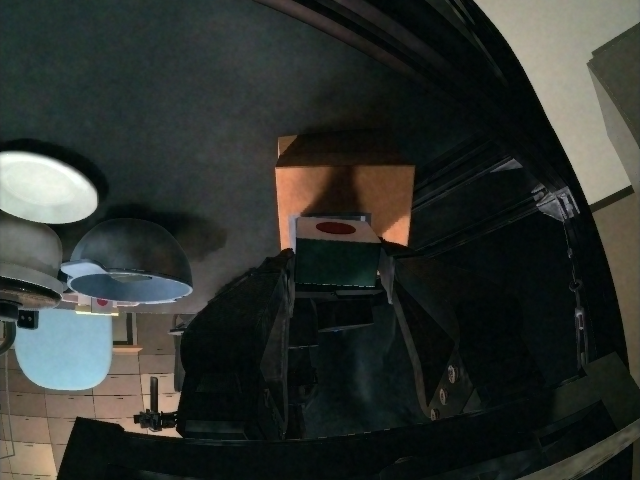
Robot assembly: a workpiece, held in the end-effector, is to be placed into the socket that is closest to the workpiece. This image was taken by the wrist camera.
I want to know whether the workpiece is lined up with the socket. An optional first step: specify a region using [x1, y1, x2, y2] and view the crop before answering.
[280, 170, 400, 290]
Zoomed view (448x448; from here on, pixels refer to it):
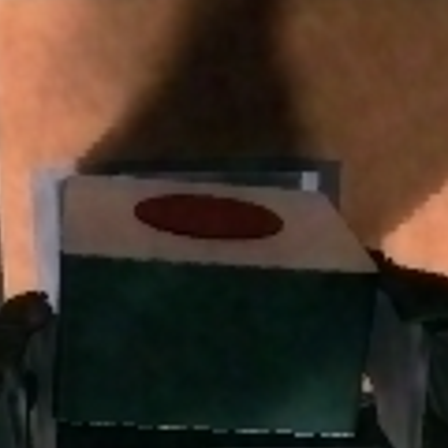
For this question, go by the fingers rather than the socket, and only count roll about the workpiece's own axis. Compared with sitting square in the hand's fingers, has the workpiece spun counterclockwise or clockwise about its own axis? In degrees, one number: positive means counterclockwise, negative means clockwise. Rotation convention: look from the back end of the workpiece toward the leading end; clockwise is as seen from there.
-9
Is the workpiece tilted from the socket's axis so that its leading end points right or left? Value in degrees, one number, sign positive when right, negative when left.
-1
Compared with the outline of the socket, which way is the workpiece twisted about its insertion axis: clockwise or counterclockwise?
It's twisted clockwise.
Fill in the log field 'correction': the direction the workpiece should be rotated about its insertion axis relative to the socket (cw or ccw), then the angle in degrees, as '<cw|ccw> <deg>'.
ccw 6
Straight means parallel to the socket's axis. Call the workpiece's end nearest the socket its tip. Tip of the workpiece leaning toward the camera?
No
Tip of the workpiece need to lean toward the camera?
Yes
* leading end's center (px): (189, 252)
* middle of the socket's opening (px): (187, 244)
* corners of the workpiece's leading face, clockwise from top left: (65, 173), (323, 191), (306, 326), (57, 312)
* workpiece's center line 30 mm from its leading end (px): (208, 330)
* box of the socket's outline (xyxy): [53, 168, 318, 316]
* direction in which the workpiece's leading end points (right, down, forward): [-0.04, -0.31, 0.95]
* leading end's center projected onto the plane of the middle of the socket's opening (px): (188, 243)
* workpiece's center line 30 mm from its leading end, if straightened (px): (208, 367)
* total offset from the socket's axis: 0.1 mm
